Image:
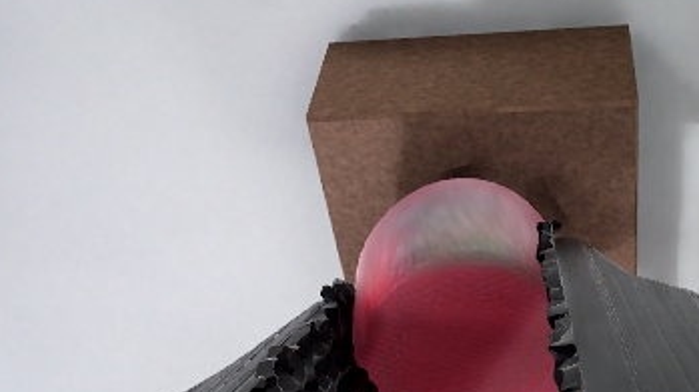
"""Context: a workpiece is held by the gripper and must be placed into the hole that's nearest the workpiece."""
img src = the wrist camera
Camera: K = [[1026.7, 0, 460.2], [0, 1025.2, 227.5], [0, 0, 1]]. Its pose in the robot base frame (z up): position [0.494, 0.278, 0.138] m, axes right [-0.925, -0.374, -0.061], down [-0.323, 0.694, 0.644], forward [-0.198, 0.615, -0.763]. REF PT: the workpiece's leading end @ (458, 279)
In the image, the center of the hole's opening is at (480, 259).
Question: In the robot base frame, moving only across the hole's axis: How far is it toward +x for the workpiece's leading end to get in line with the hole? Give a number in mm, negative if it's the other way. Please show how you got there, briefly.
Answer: Move to the right ≈ 2.9 mm, along [-0.95, -0.32, 0.00]
Move away from the viewer ≈ 8.9 mm, along [-0.32, 0.95, 0.00]
x: 2.9 × -0.95 + 8.9 × -0.32 = -5.6 mm
Final answer: -5.6
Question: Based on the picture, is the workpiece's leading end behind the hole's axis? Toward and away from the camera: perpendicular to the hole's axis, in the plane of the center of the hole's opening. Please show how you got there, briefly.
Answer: Leading end at (458, 279), hole at (480, 259)
Gap along the axis ≈ 14.3 mm
Pushed straight in, it lands at (464, 213)
Its miss has a component of 45.1 px toward the viewer
Scale that way ≈ 5.05 px/mm
Offset = 45.1 / 5.05 = 8.9 mm
Final answer: no
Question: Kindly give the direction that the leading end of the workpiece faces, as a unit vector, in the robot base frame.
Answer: [0.13, 0.04, -0.99]
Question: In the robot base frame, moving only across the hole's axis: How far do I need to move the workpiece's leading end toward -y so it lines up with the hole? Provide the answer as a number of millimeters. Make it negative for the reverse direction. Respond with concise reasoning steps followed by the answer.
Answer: Move to the right ≈ 2.9 mm, along [-0.95, -0.32, 0.00]
Move away from the viewer ≈ 8.9 mm, along [-0.32, 0.95, 0.00]
y: 2.9 × -0.32 + 8.9 × 0.95 = 7.5 mm
Final answer: -7.5
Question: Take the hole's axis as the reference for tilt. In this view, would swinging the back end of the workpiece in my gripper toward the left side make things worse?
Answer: No
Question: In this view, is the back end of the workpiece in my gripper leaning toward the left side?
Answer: No
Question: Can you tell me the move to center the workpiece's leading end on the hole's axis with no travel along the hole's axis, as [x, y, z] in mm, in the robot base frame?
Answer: [-5.7, 7.5, 0.0]
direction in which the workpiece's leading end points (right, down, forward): [-0.07, -0.65, 0.75]
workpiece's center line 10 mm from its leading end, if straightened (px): (453, 331)
